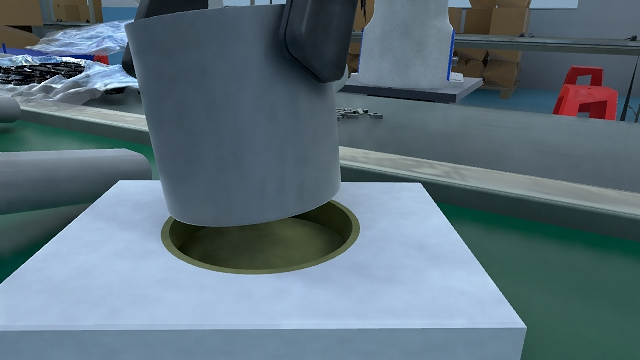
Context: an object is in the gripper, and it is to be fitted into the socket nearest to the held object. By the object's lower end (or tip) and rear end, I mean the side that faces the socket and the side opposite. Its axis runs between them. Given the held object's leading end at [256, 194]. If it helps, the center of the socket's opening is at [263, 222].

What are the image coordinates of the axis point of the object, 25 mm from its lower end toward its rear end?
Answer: [245, 117]

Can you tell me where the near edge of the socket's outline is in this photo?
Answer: [264, 269]

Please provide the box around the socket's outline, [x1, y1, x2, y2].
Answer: [169, 190, 352, 269]

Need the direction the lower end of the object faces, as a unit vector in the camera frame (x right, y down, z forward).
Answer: [0.10, 0.96, 0.27]

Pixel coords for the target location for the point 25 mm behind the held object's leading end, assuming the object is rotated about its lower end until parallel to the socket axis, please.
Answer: [254, 118]

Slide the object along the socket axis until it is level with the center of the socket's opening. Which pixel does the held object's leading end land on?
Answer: [257, 217]

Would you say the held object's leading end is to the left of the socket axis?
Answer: yes

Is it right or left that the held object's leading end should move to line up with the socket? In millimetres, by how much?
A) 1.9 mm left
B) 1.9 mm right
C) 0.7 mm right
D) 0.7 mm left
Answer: B

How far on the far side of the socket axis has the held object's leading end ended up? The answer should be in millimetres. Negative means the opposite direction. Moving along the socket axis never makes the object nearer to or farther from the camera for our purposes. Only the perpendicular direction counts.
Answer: 3.9

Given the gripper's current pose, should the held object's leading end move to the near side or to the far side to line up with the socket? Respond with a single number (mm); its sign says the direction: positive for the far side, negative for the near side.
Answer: -3.9

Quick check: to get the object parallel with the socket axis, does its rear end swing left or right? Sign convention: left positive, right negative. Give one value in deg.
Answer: -6.5

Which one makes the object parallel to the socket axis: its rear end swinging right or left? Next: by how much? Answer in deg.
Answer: right, 6.5 degrees

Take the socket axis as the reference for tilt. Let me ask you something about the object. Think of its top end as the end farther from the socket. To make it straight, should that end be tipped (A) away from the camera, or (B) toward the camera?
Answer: B

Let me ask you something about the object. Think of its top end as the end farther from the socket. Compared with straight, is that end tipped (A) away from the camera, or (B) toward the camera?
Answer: A
